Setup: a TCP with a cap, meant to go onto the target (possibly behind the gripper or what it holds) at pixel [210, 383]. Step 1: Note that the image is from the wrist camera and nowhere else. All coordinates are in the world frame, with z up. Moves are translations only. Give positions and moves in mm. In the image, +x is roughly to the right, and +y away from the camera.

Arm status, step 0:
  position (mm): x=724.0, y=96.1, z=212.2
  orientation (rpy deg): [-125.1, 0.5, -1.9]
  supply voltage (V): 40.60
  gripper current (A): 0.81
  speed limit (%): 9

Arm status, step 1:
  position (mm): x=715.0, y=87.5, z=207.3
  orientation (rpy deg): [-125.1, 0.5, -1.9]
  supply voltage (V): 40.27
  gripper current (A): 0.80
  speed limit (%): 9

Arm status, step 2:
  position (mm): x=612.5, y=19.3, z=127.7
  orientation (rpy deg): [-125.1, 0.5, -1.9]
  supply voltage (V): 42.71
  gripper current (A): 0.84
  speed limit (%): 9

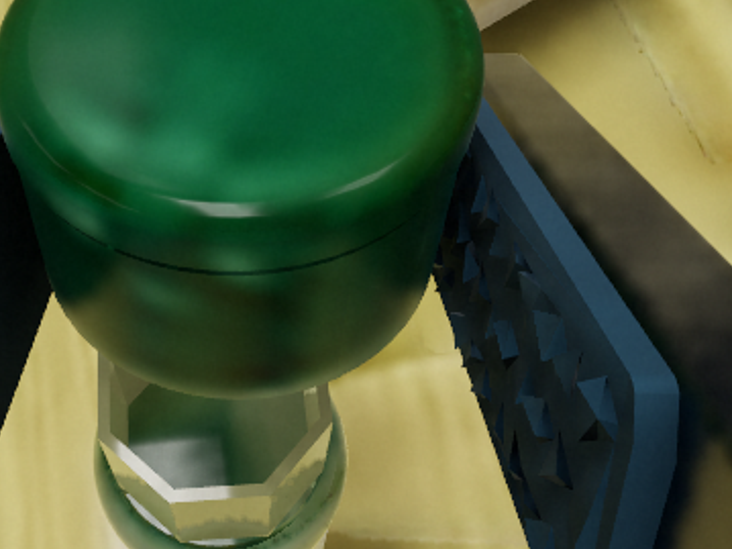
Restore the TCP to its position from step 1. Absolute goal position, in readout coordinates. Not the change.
x=715.0, y=87.5, z=207.3
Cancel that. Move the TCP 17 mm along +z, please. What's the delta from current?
x=0.0, y=0.0, z=17.0
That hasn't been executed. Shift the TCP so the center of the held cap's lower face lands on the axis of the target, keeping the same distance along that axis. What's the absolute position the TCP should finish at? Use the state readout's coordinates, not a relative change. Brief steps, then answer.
Now at x=612.5, y=19.3, z=127.7
Move by x=-3.6, y=-1.9, z=0.0
x: 612.5 - 3.6 = 608.9
y: 19.3 - 1.9 = 17.4
z: 127.7 + 0.0 = 127.7
Final answer: x=608.9, y=17.4, z=127.7
